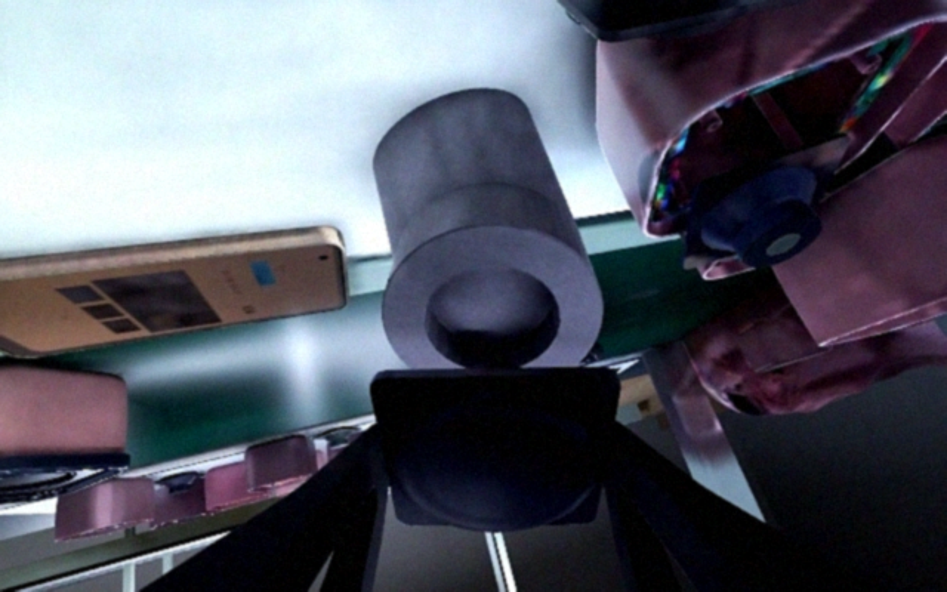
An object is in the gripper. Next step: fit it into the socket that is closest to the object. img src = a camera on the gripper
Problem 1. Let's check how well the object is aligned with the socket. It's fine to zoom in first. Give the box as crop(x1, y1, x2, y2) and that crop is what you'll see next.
crop(260, 150, 670, 560)
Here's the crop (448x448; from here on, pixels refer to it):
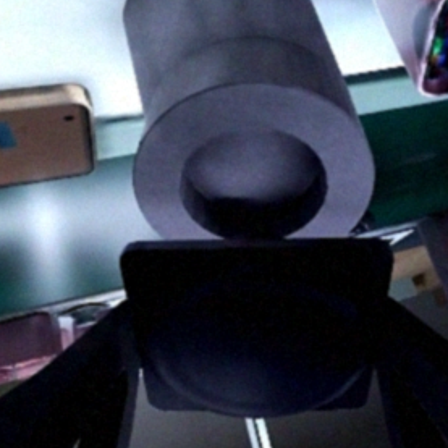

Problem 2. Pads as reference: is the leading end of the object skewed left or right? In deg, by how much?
0.1 degrees left

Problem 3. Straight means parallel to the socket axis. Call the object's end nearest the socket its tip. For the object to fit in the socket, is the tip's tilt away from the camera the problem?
Yes

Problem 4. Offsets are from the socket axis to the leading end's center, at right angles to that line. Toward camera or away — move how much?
3 mm toward the camera.

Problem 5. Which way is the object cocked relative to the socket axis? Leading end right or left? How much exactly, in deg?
0.0 degrees
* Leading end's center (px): [254, 273]
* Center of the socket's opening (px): [252, 189]
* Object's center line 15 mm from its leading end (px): [256, 321]
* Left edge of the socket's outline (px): [178, 191]
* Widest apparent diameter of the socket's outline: 149 px
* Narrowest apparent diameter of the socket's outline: 116 px
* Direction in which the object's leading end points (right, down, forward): [0.02, -0.53, 0.85]
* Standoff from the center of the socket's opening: 29 mm
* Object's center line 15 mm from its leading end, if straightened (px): [256, 324]
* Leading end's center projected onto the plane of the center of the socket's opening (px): [252, 197]
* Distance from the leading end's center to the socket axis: 3 mm
